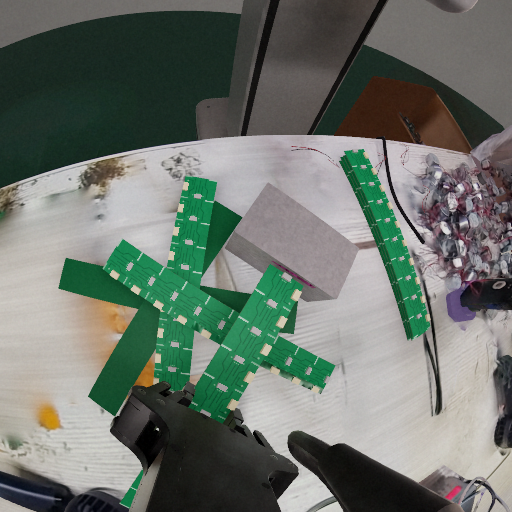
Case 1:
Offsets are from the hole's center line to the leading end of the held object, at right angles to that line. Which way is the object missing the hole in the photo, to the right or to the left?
It's missing it to the left.
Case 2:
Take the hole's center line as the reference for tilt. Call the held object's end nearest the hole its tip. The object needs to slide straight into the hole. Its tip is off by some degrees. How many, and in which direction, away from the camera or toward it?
3.0 degrees, away from the camera.
